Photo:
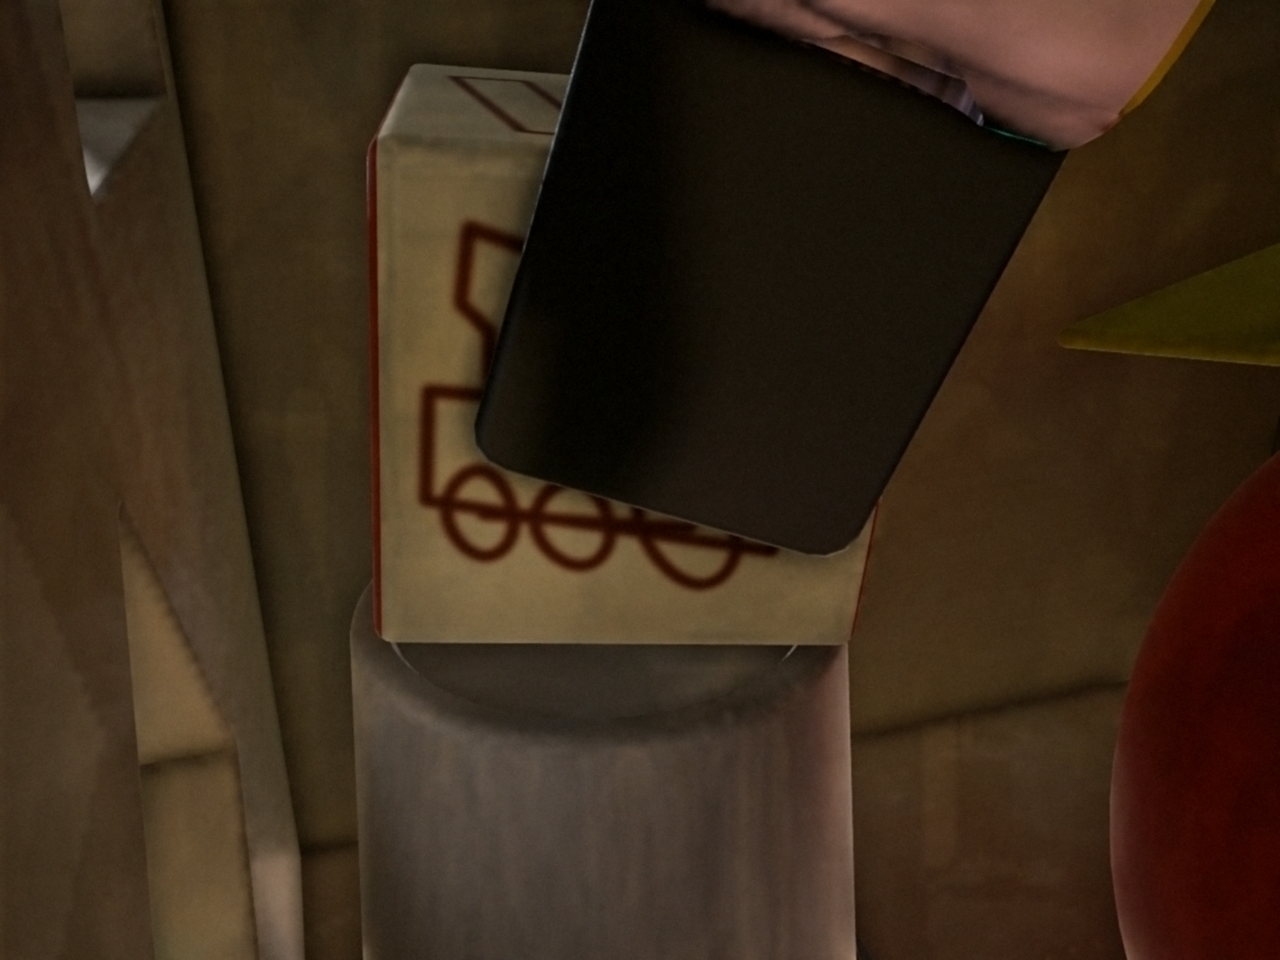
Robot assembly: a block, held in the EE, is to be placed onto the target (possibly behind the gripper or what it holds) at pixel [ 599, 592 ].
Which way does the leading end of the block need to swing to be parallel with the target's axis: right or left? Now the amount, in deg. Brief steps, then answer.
Leading end at [601, 534]
10 mm back along its center line: [612, 407]
If it were straight, that would be at [598, 405]
The difference has a component of 14.1 px right
At about 14.42 px/mm, that's 14.1 / 14.42 = 1.0 mm
Its top leans asin(1.0 / 10) = 6° that way, so its leading end points left
Answer: 6° right

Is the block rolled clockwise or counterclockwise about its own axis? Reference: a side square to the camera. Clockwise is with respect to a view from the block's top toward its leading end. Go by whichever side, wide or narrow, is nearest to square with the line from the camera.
counterclockwise

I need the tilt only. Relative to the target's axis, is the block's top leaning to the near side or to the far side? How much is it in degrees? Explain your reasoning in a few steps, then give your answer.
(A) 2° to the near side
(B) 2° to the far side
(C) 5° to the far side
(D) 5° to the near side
Leading end at [601, 534]
10 mm back along its center line: [612, 407]
If it were straight, that would be at [598, 405]
The difference has a component of 1.9 px to the near side
At about 5.04 px/mm, that's 1.9 / 5.04 = 0.4 mm
Its top leans asin(0.4 / 10) = 2° that way, so its leading end points to the far side
Answer: A

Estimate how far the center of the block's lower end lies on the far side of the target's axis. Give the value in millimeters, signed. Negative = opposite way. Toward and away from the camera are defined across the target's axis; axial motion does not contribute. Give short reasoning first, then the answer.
Leading end at [601, 534], target at [599, 592]
Gap along the axis ≈ 5.7 mm
Pushed straight on, it lands at [603, 602]
Its miss has a component of 10.1 px to the near side
Scale that way ≈ 6.59 px/mm
Offset = 10.1 / 6.59 = 1.5 mm
Answer: -1.5

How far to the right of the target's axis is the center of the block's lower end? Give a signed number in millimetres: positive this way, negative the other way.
0.2

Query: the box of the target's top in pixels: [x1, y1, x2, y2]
[350, 490, 847, 740]

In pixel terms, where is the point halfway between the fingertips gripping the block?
[677, 327]

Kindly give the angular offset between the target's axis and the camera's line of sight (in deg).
61

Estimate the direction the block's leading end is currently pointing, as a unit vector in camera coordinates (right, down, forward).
[-0.09, 0.90, 0.44]

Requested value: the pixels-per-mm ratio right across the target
13.1

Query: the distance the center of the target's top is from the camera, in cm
9.0 cm

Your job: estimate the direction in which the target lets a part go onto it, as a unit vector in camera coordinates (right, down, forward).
[0.01, 0.91, 0.41]

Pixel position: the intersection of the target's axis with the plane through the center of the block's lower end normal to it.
[597, 525]
